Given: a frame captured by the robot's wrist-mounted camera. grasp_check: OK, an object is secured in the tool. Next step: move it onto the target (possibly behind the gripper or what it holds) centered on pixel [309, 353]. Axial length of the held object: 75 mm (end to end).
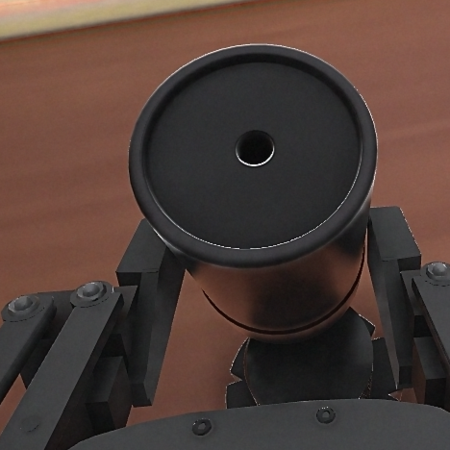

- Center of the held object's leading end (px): x=284, y=264
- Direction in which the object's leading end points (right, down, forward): [-0.02, 0.43, 0.90]
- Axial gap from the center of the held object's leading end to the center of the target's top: 9.7 mm
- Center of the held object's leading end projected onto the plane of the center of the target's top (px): x=288, y=280
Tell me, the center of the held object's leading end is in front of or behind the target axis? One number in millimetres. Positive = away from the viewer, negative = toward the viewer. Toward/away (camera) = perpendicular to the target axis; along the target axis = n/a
22.8
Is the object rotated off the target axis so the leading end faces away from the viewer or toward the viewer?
Away
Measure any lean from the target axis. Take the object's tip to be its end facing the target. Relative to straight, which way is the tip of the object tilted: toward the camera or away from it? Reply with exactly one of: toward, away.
away
